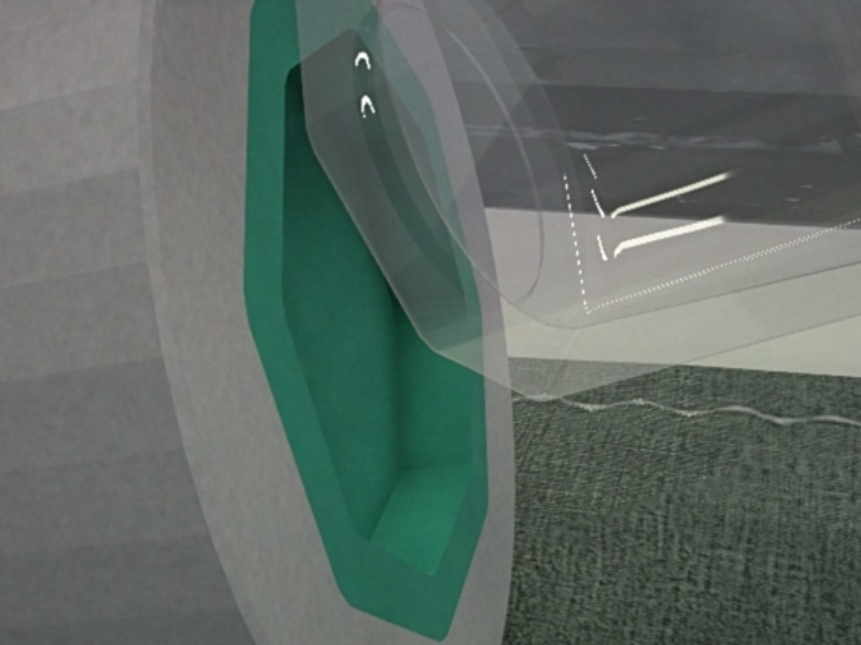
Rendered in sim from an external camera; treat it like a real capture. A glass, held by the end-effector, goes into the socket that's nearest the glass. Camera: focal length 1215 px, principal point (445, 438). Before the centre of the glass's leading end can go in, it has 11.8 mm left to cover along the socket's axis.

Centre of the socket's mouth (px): (394, 305)
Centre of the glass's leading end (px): (455, 157)
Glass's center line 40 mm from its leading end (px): (752, 13)
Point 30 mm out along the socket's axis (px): (618, 269)
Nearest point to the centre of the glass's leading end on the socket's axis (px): (479, 292)
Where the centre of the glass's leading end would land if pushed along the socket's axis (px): (369, 173)

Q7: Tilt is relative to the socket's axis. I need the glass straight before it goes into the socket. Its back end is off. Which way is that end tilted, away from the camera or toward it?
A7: Toward the camera.

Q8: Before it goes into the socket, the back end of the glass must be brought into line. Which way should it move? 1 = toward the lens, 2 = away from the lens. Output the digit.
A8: 2

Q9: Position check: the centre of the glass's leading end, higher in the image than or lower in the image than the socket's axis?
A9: Higher

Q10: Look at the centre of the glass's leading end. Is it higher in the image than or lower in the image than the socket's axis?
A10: Higher
